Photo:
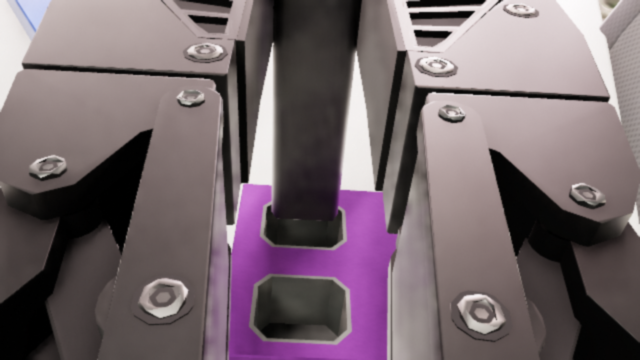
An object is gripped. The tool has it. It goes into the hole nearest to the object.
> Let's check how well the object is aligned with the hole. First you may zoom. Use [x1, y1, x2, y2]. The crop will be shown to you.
[140, 0, 480, 340]
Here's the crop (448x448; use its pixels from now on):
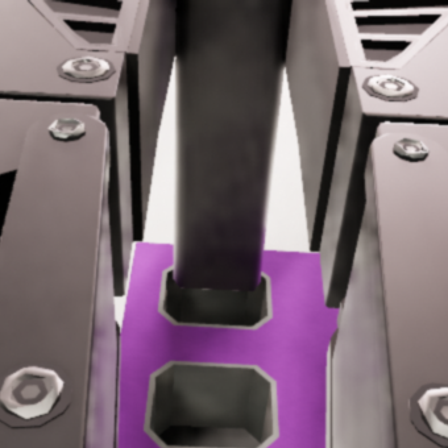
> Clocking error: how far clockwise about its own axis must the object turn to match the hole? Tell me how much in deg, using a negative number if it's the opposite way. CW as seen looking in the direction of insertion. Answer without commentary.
0
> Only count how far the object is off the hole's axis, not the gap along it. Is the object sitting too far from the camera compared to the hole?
Yes
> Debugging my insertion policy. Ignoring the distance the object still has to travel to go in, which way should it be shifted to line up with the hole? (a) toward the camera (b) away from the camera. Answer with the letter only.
a
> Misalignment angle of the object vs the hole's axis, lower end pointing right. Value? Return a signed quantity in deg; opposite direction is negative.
1
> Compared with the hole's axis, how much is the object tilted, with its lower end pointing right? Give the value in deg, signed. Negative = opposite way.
1
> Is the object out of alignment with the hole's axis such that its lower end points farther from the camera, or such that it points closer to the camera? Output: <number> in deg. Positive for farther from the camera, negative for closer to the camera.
0
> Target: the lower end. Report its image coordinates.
(216, 275)
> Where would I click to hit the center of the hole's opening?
(216, 293)
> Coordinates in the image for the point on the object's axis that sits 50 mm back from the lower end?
(228, 83)
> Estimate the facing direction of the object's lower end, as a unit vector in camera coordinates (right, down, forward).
[-0.06, 0.78, 0.63]
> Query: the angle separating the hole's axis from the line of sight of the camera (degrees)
46 deg
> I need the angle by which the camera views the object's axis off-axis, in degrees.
48 deg
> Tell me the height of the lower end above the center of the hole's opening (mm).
1.5 mm
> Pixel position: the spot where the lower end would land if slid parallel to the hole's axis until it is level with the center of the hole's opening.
(216, 280)
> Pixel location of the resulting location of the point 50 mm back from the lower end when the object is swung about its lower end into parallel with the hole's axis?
(233, 84)
